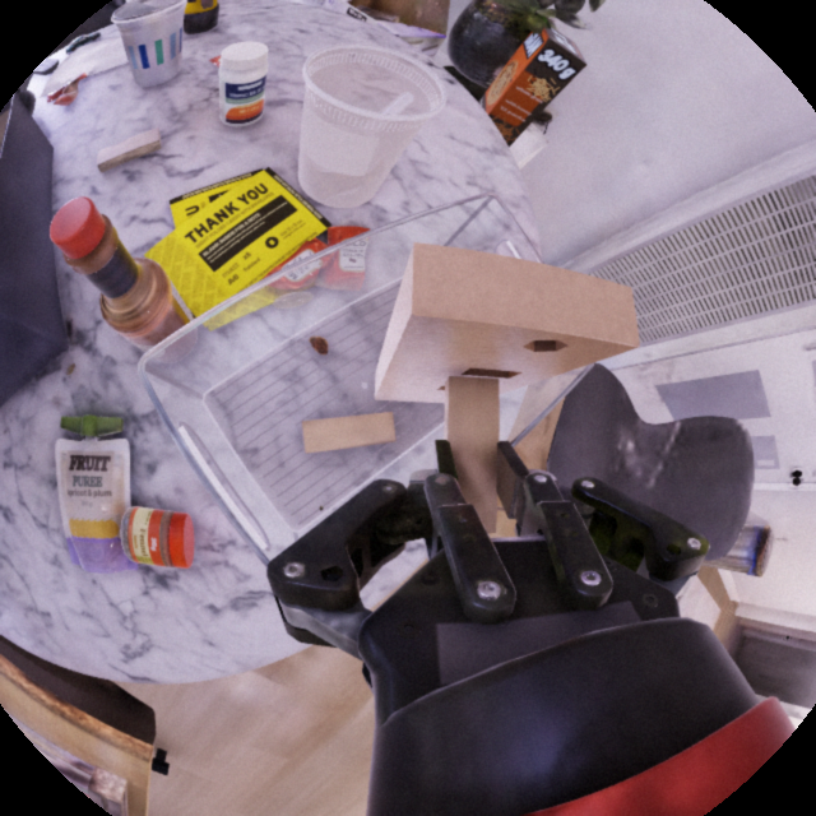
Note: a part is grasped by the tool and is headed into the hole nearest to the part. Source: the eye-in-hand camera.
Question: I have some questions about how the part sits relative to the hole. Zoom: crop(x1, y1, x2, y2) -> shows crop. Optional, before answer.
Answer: crop(340, 290, 570, 520)
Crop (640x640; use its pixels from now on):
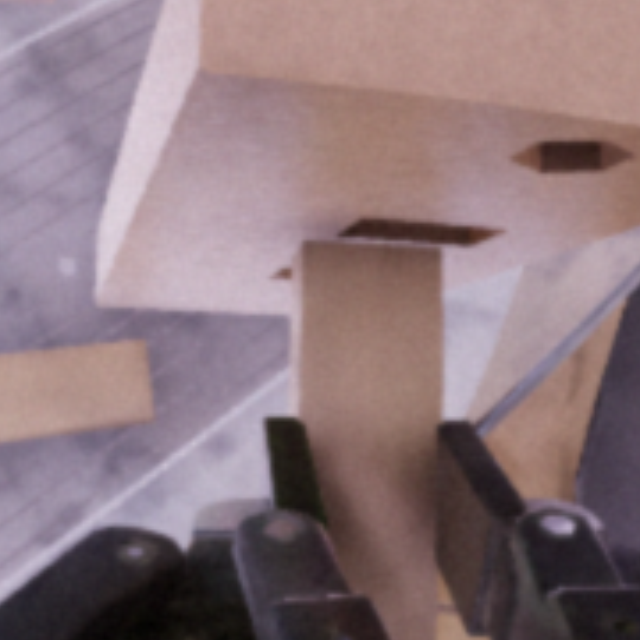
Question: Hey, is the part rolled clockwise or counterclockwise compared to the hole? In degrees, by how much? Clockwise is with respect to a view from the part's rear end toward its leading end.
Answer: counterclockwise, 7°
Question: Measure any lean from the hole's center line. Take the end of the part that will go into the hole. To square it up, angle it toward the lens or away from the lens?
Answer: Toward the lens
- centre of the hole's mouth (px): [420, 233]
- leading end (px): [365, 252]
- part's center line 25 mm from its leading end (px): [364, 389]
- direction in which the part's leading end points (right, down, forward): [0.03, -0.99, 0.14]
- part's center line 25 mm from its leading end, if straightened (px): [363, 389]
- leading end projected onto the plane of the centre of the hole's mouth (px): [365, 232]
